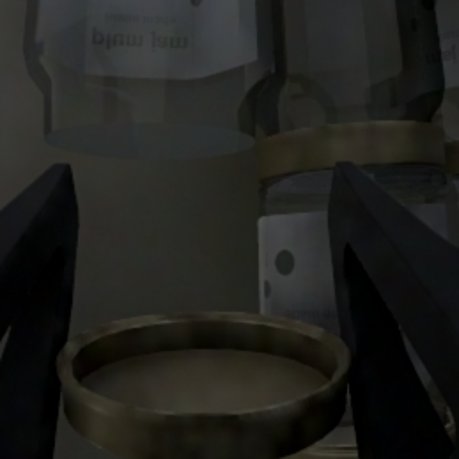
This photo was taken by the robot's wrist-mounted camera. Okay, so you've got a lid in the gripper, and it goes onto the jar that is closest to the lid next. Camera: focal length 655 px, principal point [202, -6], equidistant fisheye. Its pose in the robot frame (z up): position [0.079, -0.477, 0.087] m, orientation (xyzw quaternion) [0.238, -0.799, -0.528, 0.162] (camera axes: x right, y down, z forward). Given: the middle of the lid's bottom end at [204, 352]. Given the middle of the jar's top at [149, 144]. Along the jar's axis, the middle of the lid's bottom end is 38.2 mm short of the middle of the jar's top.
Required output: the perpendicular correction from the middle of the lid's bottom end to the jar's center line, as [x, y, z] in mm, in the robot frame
[0.2, 18.2, 0.0]
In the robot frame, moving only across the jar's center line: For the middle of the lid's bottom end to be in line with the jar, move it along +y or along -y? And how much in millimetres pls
18.2 mm +y
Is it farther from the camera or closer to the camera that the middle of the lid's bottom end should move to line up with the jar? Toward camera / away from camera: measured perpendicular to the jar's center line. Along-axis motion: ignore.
farther
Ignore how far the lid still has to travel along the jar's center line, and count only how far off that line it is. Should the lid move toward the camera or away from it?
away
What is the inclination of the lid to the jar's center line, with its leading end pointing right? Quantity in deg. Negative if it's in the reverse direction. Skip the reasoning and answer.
-1
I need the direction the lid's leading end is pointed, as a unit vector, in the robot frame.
[0.12, -0.19, -0.97]
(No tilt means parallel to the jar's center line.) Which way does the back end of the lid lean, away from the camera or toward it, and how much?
Away from the camera, 13 degrees.
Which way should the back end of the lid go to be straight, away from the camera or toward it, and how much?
Toward the camera, 13 degrees.
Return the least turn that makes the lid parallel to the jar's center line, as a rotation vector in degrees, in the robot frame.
[11, 7, 0]
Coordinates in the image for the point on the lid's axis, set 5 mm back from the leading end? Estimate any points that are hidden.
[204, 379]
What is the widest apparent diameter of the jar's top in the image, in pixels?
213
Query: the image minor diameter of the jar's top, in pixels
37
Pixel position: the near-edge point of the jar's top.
[144, 122]
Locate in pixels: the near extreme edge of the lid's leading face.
[213, 416]
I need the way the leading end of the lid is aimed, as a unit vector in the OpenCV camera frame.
[-0.01, -0.98, 0.18]
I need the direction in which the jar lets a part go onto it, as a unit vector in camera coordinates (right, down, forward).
[-0.01, -0.92, 0.39]
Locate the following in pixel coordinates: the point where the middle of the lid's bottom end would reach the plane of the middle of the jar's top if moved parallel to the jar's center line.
[202, 129]
